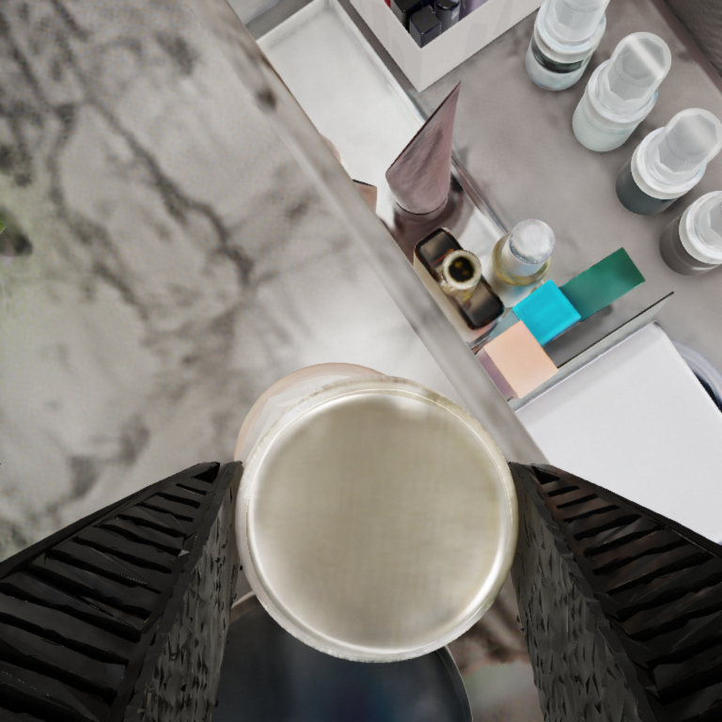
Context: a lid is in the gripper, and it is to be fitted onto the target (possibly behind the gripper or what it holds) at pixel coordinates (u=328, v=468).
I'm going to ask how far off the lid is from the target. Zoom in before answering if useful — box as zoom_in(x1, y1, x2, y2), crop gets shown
zoom_in(200, 240, 630, 670)
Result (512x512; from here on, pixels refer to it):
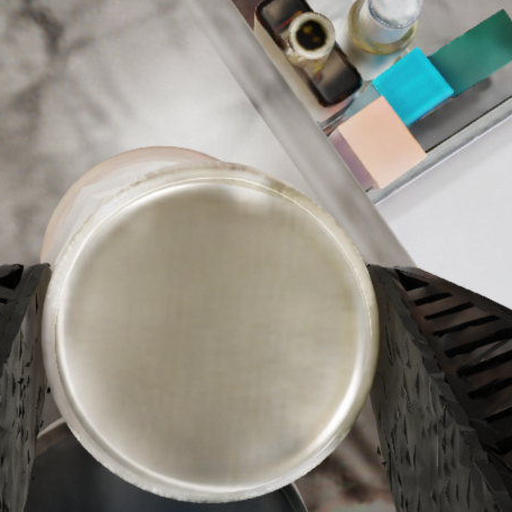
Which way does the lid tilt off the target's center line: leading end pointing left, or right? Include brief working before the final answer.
Leading end at [207, 311]
10 mm back along its center line: [210, 332]
If it were straight, that would be at [203, 319]
The difference has a component of 6.3 px right
At about 9.71 px/mm, that's 6.3 / 9.71 = 0.6 mm
Its rear end leans asin(0.6 / 10) = 3° that way, so its leading end points left
Answer: Left
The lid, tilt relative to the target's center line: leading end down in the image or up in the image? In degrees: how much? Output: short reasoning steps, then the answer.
Leading end at [207, 311]
10 mm back along its center line: [210, 332]
If it were straight, that would be at [203, 319]
The difference has a component of 12.8 px down in the image
At about 9.81 px/mm, that's 12.8 / 9.81 = 1.3 mm
Its rear end leans asin(1.3 / 10) = 7° that way, so its leading end points up in the image
Answer: Up, 7 deg
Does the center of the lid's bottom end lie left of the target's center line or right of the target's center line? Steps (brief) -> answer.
Leading end at [207, 311], target at [152, 272]
Gap along the axis ≈ 16.8 mm
Pushed straight on, it lands at [212, 300]
Its miss has a component of 60.7 px right
Scale that way ≈ 7.64 px/mm
Offset = 60.7 / 7.64 = 7.9 mm
Answer: Right
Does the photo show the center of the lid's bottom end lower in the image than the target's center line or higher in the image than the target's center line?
Lower
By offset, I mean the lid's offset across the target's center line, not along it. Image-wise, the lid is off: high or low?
Low
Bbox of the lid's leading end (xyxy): [55, 160, 359, 460]
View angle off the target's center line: 6 deg
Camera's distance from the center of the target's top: 13.0 cm
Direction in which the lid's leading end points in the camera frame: [-0.01, -0.05, 1.00]
